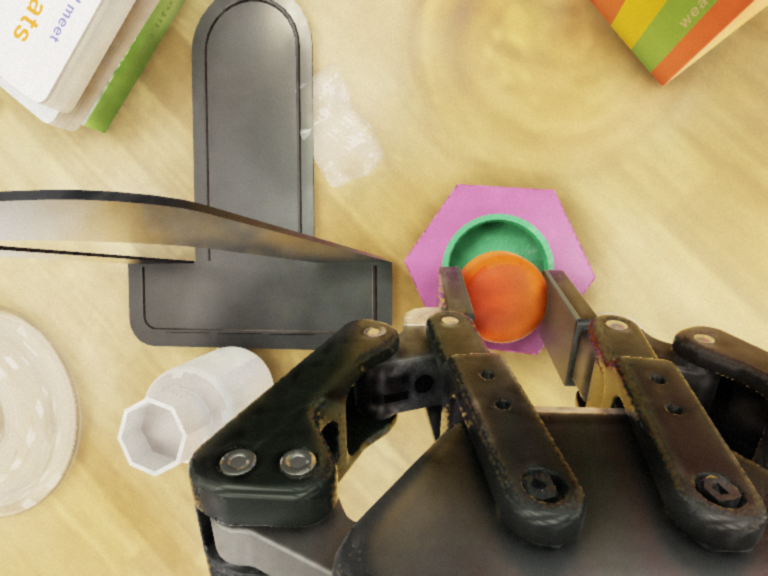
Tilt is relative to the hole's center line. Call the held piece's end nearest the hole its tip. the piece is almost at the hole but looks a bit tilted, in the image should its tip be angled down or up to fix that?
its tip should be angled down.
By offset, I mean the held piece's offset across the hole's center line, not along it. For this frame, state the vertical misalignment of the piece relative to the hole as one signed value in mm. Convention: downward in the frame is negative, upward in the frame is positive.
-8.2 mm
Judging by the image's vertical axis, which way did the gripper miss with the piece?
Down
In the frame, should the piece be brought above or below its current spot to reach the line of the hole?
Above
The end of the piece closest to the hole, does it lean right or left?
It leans left.
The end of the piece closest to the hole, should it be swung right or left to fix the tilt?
It should be swung right.
